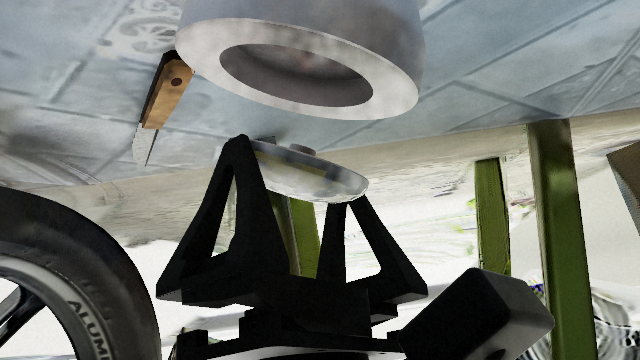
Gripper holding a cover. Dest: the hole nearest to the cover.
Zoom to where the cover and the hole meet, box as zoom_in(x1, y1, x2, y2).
zoom_in(160, 0, 480, 320)
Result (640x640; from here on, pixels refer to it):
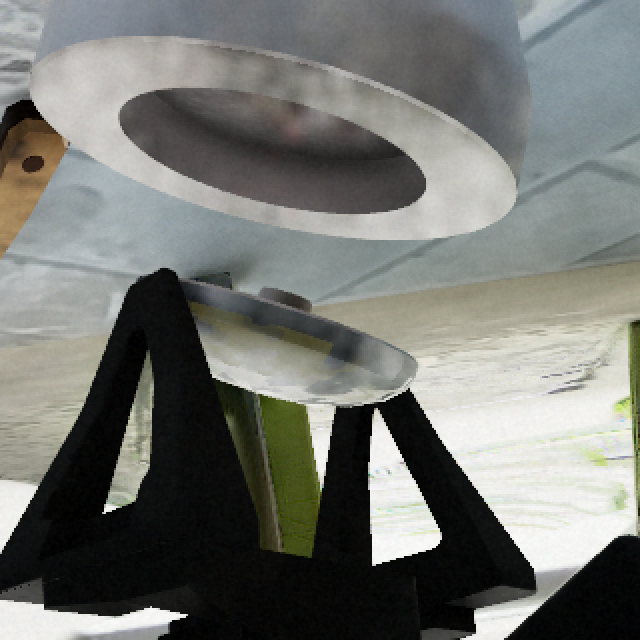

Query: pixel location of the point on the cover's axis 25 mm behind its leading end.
[259, 386]

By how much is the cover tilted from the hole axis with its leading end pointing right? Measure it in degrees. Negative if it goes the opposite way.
+4

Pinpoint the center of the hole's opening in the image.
[272, 158]

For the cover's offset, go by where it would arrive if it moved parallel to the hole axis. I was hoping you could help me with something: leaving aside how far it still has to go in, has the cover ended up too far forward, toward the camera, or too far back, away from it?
back

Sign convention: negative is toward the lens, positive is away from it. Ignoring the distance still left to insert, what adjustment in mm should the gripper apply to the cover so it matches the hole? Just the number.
-15.7

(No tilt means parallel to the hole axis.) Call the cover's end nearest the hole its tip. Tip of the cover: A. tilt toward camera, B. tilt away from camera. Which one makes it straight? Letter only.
B

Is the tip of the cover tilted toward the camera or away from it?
toward

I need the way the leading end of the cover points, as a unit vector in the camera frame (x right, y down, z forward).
[0.29, -0.95, 0.08]

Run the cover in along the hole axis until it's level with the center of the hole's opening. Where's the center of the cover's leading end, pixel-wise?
[311, 187]

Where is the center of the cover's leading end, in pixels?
[287, 295]

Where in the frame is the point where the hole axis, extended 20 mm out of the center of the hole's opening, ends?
[255, 233]

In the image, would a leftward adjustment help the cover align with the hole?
Yes

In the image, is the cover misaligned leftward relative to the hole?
No
